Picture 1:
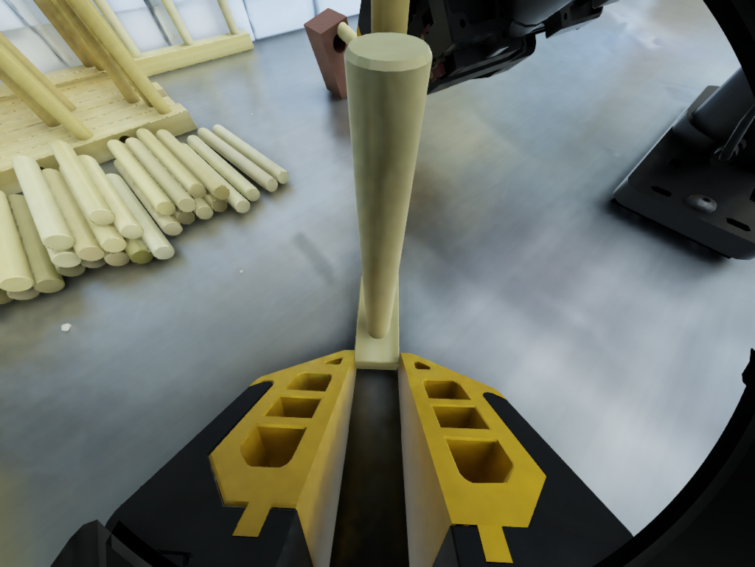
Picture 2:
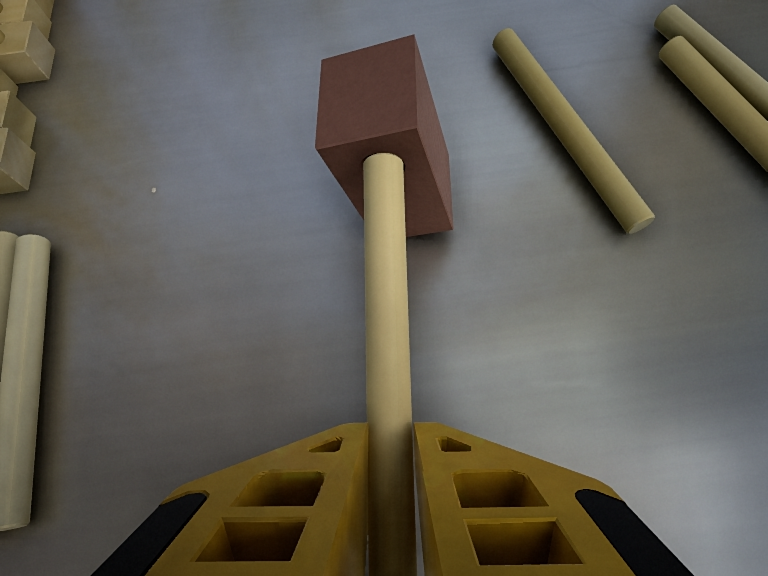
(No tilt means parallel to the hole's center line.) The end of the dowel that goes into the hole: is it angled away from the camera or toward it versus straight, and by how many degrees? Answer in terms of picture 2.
Toward the camera, 10°

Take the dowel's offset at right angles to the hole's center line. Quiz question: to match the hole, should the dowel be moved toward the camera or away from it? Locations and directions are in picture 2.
Away from it
